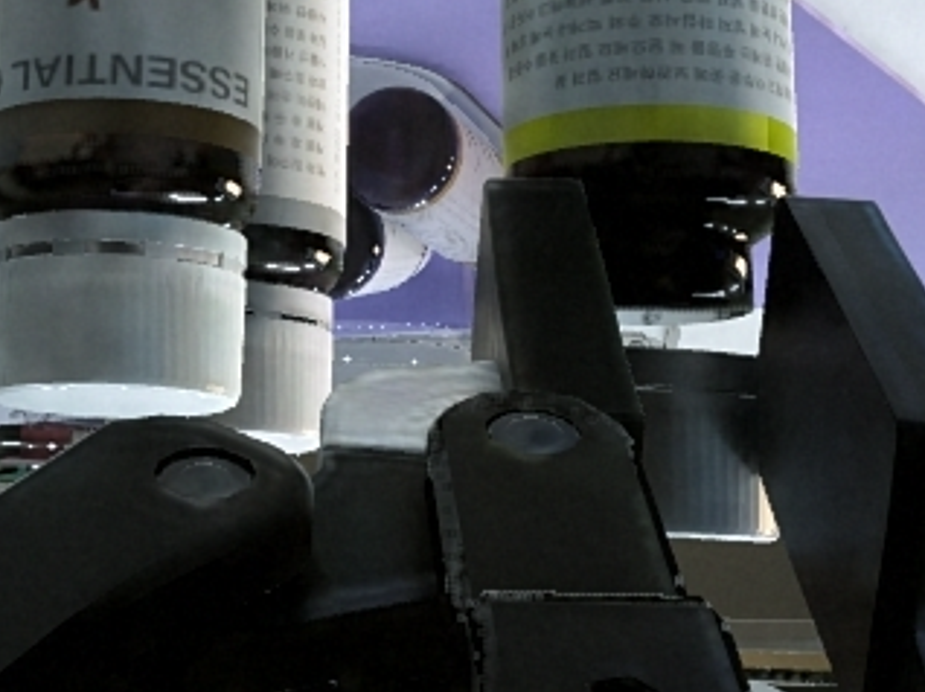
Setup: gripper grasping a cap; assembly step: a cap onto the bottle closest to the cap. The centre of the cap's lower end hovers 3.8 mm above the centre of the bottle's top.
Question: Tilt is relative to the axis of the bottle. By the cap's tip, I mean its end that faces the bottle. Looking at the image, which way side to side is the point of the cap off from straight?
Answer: Right

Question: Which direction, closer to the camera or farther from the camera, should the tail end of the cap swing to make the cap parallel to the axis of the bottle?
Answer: Closer

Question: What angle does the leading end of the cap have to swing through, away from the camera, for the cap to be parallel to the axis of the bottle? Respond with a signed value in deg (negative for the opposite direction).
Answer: 4
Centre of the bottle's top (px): [652, 310]
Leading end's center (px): [646, 357]
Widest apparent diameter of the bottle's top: 202 px
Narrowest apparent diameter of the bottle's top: 33 px
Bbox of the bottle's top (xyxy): [552, 292, 754, 325]
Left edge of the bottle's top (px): [550, 310]
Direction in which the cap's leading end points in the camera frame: [0.05, -0.98, 0.21]
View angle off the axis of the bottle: 81 degrees
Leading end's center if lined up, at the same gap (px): [653, 356]
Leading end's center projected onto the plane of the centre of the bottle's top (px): [645, 310]
